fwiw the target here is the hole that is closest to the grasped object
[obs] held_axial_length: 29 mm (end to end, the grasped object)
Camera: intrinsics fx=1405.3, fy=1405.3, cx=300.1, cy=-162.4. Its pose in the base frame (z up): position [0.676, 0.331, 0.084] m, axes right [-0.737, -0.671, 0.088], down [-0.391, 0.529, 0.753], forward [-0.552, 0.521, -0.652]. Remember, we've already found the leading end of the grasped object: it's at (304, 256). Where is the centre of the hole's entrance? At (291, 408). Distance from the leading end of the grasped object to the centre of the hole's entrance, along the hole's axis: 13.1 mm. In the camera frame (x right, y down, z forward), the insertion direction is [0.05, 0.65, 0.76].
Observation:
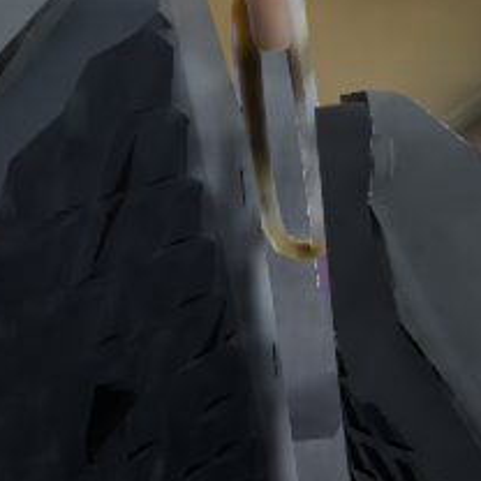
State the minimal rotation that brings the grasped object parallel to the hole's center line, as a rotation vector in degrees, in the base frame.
[0, 0, -1]

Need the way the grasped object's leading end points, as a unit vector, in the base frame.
[-0.72, 0.70, 0.00]

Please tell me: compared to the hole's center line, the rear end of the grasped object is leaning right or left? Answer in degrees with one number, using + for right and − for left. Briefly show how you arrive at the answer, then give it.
Leading end at (304, 256)
20 mm back along its center line: (280, 76)
If it were straight, that would be at (283, 78)
The difference has a component of 3.6 px left
At about 20.98 px/mm, that's 3.6 / 20.98 = 0.2 mm
Its rear end leans asin(0.2 / 20) = 1° that way, so its leading end points right
So: -1

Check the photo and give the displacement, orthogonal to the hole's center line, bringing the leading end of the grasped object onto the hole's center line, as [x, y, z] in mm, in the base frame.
[1.3, 1.3, 4.2]

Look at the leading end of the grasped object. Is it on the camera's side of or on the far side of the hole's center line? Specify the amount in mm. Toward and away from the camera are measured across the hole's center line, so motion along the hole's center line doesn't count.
far side, 4.1 mm

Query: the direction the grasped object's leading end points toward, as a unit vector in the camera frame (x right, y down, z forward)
[0.06, 0.65, 0.76]

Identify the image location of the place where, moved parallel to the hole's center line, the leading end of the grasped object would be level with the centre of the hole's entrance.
(314, 340)
